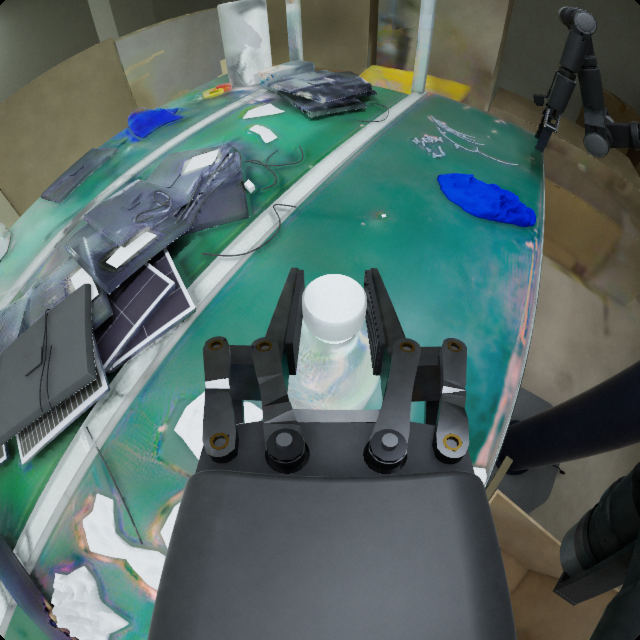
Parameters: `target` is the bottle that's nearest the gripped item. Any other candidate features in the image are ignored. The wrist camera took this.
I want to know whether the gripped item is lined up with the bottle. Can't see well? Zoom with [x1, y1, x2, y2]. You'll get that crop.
[290, 280, 390, 380]
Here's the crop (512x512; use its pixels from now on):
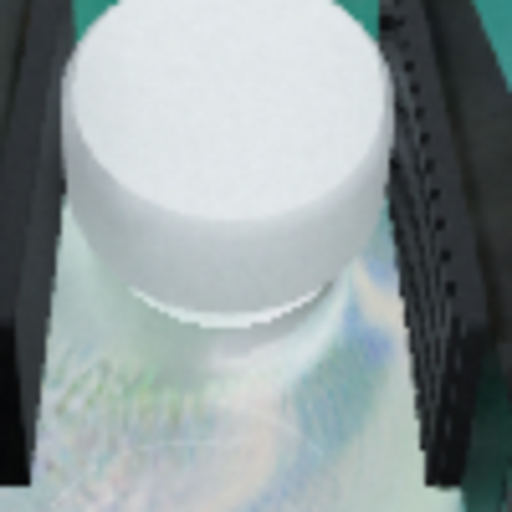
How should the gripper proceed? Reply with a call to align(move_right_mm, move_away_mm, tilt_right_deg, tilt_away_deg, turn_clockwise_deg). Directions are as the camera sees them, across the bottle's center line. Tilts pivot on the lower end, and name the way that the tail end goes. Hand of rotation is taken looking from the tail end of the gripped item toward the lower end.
align(0.1, 2.1, 0, -3, 0)
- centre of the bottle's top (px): (224, 213)
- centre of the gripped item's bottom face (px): (225, 176)
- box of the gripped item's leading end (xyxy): [67, 50, 384, 317]
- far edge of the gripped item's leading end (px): (230, 50)
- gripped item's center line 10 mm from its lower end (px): (227, 125)
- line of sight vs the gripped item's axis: 33°
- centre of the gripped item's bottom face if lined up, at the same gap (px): (226, 160)
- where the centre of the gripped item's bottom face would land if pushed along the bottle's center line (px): (223, 228)
